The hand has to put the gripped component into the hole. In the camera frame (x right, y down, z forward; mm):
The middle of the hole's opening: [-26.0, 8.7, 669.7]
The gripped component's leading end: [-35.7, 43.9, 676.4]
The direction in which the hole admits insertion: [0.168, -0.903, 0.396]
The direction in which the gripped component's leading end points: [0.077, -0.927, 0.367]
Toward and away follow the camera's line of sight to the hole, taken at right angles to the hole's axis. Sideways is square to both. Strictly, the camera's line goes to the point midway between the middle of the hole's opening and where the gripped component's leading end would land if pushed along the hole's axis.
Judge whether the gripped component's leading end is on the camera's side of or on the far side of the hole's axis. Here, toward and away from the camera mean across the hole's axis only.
Far side
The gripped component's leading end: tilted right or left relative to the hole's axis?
Left
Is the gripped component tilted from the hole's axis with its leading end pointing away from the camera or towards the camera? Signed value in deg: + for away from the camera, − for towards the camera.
-1
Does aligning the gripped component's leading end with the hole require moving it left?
No
